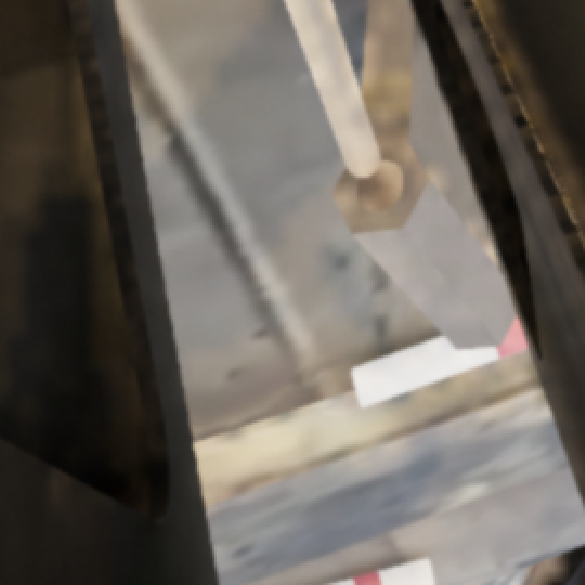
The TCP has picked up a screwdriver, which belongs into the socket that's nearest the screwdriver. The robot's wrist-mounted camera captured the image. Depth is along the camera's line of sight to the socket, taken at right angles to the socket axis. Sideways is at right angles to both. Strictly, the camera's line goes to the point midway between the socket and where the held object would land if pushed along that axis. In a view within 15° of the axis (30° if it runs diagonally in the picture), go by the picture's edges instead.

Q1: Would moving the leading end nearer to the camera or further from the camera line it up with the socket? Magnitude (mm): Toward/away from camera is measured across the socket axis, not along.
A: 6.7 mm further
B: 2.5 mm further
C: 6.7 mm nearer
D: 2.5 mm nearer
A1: D

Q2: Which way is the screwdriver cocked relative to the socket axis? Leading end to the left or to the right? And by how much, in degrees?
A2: left, 7°

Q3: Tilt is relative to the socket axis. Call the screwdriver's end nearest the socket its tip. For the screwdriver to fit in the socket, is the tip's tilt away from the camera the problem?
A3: Yes

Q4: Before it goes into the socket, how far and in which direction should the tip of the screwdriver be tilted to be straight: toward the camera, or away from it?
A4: 12° toward the camera
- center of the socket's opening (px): (380, 185)
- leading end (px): (363, 161)
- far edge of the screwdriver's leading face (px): (353, 148)
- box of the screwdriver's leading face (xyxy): [346, 144, 381, 178]
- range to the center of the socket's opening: 18.6 cm
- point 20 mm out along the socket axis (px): (322, 115)
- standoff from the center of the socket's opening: 2.8 mm
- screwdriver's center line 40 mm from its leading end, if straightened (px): (233, 2)
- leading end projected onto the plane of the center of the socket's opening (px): (371, 171)
